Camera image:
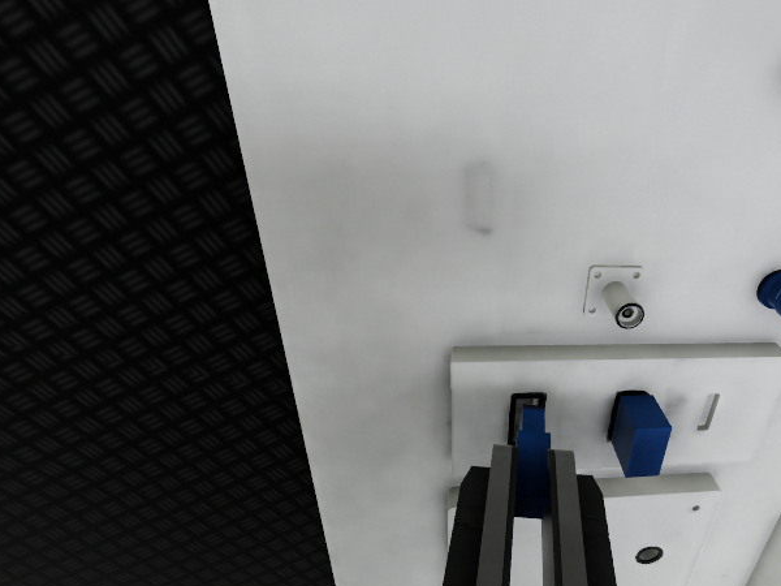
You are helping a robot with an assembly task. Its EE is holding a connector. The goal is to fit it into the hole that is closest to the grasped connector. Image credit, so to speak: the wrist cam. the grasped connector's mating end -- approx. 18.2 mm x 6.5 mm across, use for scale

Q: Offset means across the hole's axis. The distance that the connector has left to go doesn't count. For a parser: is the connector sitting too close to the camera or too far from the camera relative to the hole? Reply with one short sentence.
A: It is too close to the camera.
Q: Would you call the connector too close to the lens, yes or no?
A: Yes
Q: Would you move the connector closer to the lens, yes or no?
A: No
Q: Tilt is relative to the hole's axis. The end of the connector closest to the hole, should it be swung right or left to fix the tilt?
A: It should be swung left.
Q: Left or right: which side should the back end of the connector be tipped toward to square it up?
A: Right
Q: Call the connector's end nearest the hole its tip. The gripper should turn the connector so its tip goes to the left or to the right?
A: So the tip goes to the left.
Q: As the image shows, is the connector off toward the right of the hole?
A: Yes
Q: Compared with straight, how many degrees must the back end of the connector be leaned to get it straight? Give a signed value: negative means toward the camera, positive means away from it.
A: -7°
